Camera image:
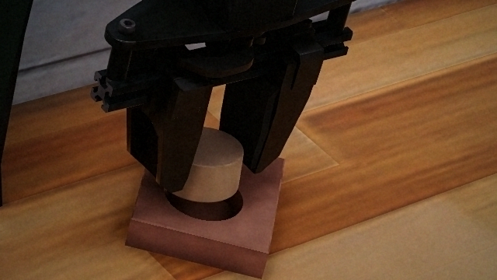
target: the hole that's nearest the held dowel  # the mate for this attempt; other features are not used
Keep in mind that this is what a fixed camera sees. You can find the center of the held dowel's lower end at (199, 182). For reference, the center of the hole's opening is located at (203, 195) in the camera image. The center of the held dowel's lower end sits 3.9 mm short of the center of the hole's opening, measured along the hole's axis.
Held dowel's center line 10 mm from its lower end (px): (202, 157)
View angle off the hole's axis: 54°
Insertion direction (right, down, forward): [-0.22, 0.80, 0.56]
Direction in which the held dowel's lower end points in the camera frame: [-0.14, 0.86, 0.49]
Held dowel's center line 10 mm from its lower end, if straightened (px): (205, 159)
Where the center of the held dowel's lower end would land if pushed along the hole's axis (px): (196, 191)
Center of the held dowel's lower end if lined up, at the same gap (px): (206, 186)
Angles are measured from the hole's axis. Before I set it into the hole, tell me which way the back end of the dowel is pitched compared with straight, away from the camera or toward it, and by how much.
Away from the camera by 5°
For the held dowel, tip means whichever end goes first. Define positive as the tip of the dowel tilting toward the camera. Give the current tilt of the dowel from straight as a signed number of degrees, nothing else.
5
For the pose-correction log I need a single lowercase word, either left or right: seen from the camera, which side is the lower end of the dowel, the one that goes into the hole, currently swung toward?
right
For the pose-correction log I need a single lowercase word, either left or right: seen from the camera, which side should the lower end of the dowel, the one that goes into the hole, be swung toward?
left
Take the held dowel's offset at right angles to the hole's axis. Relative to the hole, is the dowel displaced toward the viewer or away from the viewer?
Away from the viewer
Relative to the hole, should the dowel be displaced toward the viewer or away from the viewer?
Toward the viewer
